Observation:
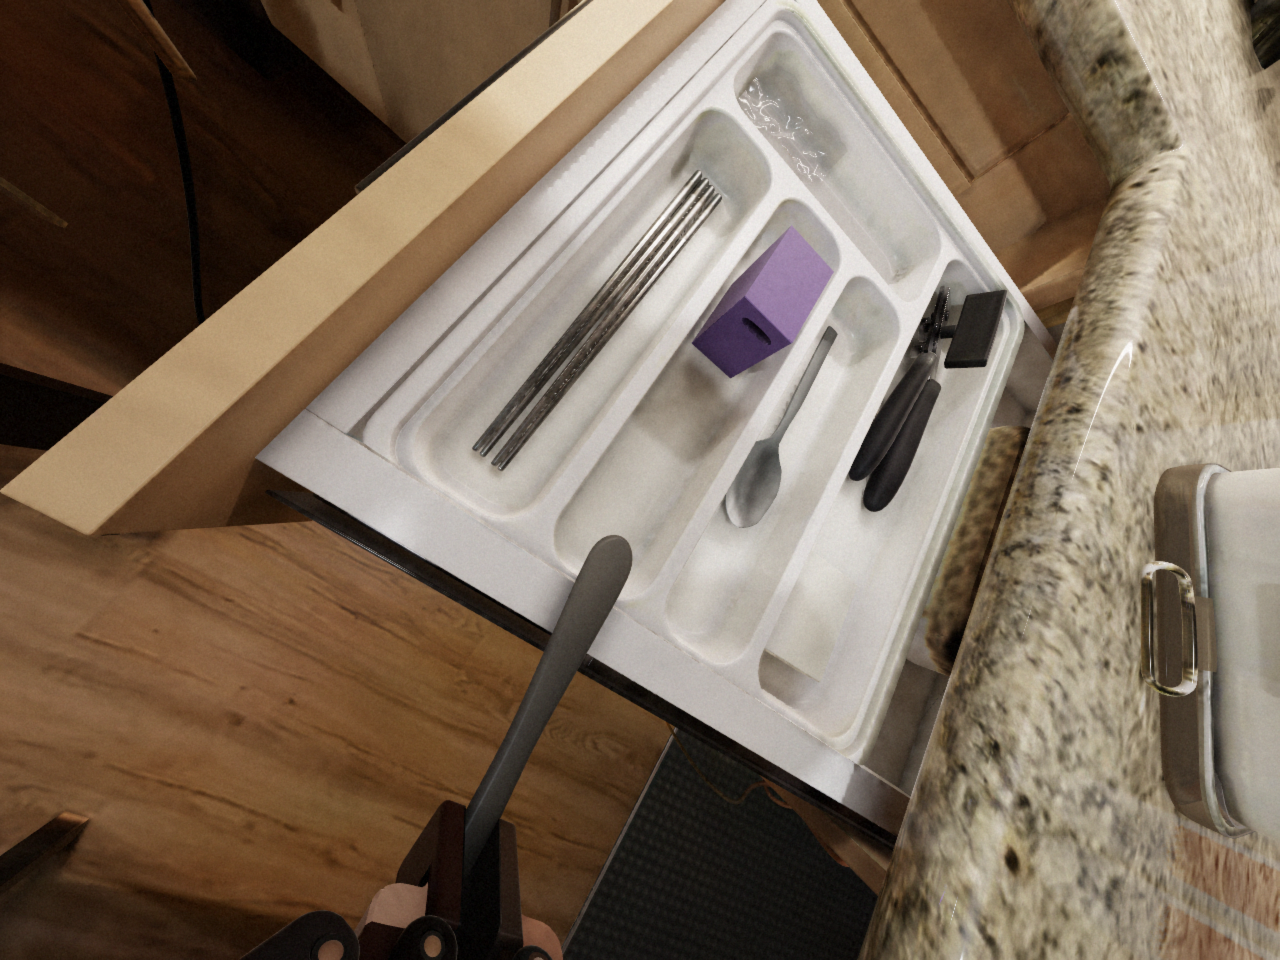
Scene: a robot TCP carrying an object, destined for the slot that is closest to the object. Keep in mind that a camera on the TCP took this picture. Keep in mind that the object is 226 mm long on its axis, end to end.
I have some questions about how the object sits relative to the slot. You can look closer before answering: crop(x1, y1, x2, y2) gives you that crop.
crop(310, 230, 890, 810)
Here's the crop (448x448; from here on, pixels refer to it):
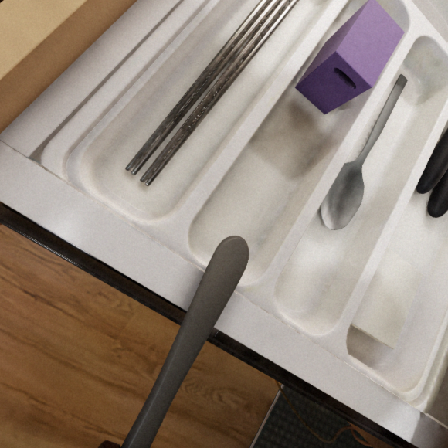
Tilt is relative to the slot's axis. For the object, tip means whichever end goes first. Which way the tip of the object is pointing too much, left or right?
It points too much to the left.
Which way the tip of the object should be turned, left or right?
It should be turned to the right.
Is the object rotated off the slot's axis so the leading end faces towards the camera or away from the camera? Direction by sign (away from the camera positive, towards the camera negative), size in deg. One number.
12
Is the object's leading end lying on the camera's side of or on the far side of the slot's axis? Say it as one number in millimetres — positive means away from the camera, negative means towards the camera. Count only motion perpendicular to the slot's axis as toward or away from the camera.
-3.7
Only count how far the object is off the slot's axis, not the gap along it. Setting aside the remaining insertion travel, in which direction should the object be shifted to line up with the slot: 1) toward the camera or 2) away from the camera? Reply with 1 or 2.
2
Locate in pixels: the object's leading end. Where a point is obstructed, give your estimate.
(241, 237)
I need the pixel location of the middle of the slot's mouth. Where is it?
(344, 78)
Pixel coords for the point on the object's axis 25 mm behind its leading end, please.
(220, 278)
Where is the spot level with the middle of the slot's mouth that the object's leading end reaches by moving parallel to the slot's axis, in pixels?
(344, 73)
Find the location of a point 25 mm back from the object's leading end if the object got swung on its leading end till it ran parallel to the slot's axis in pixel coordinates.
(216, 277)
